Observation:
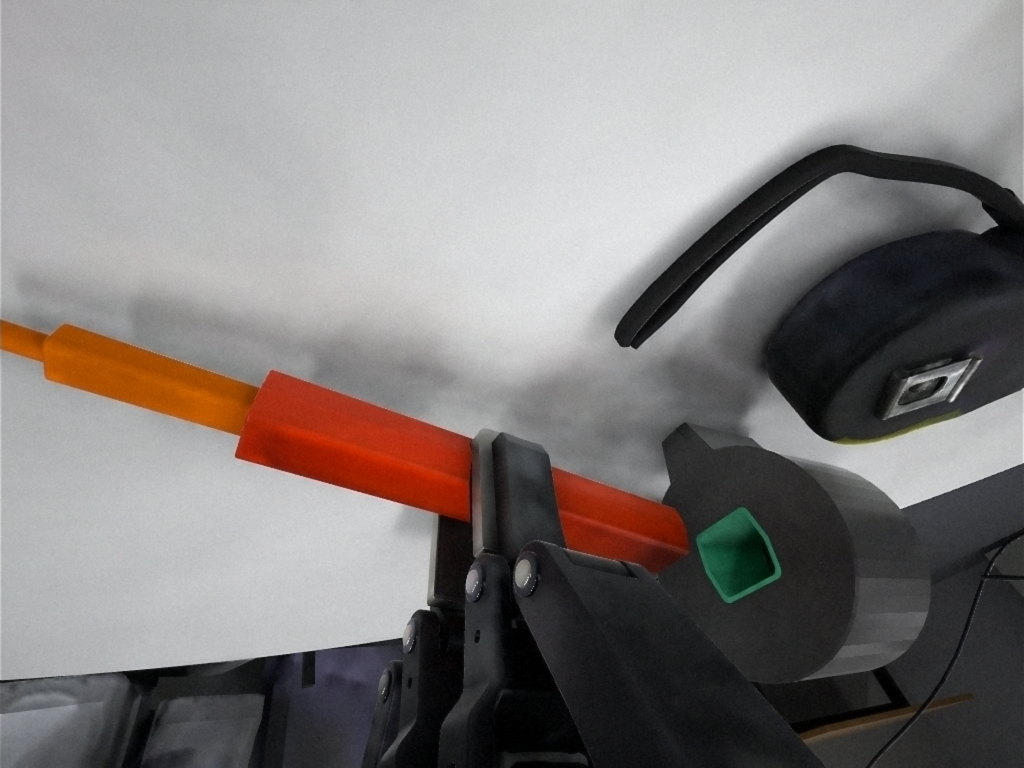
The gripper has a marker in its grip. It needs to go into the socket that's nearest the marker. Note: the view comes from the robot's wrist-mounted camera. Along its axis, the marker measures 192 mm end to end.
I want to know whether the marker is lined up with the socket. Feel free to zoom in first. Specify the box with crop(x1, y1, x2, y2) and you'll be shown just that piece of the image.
crop(520, 420, 810, 710)
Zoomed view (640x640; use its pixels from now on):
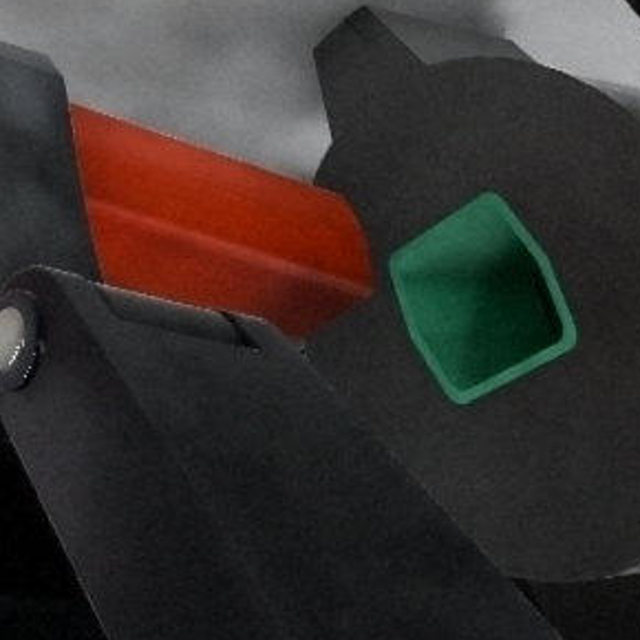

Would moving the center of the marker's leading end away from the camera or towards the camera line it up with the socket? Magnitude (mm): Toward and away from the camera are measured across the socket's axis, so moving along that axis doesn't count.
14 mm towards

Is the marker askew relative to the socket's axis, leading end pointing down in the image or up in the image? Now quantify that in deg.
10° down

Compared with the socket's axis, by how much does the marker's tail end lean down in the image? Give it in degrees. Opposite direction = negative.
-10

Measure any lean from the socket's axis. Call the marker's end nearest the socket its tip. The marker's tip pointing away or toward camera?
toward

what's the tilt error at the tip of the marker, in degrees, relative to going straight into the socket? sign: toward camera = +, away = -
+3°

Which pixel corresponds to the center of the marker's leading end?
(320, 266)

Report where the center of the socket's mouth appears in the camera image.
(474, 297)

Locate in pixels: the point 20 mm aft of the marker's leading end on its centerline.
(220, 235)

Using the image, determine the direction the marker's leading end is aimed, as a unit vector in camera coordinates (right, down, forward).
[0.86, 0.35, 0.36]

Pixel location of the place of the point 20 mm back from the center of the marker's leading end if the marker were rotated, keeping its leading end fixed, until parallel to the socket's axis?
(223, 259)

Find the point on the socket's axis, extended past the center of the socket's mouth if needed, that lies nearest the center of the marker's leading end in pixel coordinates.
(394, 292)

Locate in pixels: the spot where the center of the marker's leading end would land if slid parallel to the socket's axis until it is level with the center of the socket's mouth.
(398, 272)
